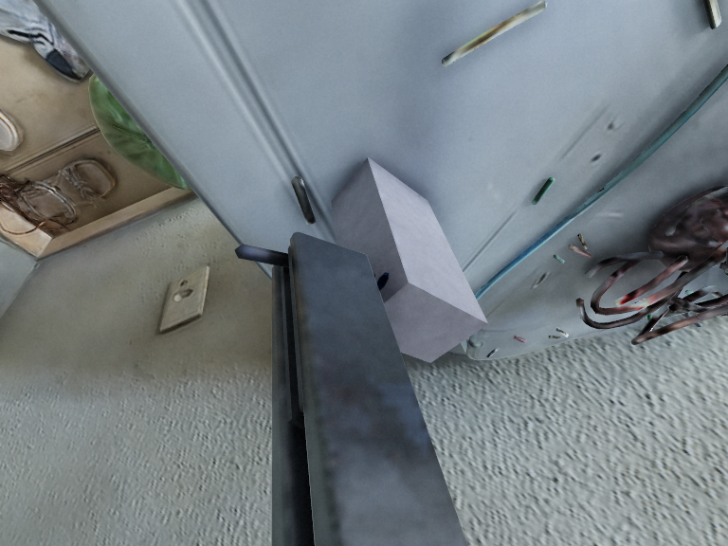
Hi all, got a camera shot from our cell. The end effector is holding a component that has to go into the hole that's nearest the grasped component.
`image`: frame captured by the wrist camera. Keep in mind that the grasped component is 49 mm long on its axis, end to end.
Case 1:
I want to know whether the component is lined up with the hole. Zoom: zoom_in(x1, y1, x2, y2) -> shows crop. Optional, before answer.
zoom_in(330, 220, 430, 320)
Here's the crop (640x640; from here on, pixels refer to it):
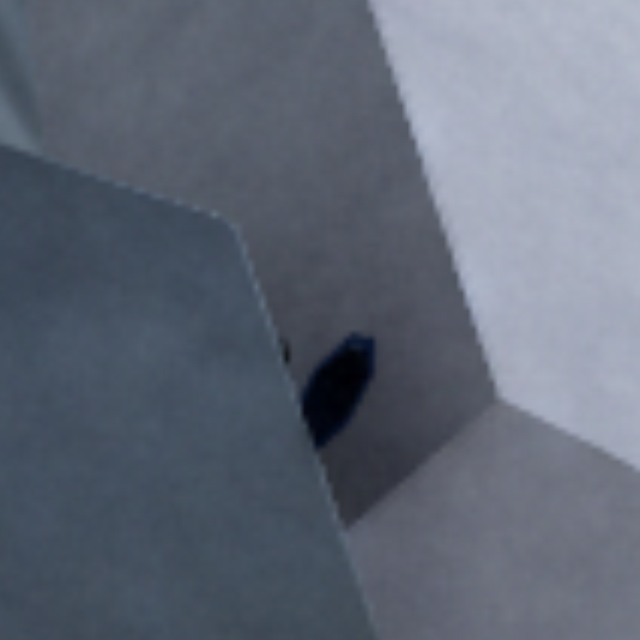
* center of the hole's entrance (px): (333, 393)
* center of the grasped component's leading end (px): (290, 376)
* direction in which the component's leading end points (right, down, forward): [0.80, 0.17, 0.58]
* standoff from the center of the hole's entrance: 1.3 mm
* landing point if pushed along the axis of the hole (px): (307, 384)
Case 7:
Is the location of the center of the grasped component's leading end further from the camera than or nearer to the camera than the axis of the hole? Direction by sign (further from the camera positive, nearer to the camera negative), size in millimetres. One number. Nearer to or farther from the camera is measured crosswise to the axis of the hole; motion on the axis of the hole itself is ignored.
2.6
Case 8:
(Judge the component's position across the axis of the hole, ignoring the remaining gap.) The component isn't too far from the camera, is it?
Yes, it is.
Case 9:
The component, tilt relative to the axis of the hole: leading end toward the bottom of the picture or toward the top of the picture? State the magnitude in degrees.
up, 11.6°
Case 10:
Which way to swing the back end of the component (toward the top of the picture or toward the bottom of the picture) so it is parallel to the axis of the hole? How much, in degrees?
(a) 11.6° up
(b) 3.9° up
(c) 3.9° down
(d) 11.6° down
a
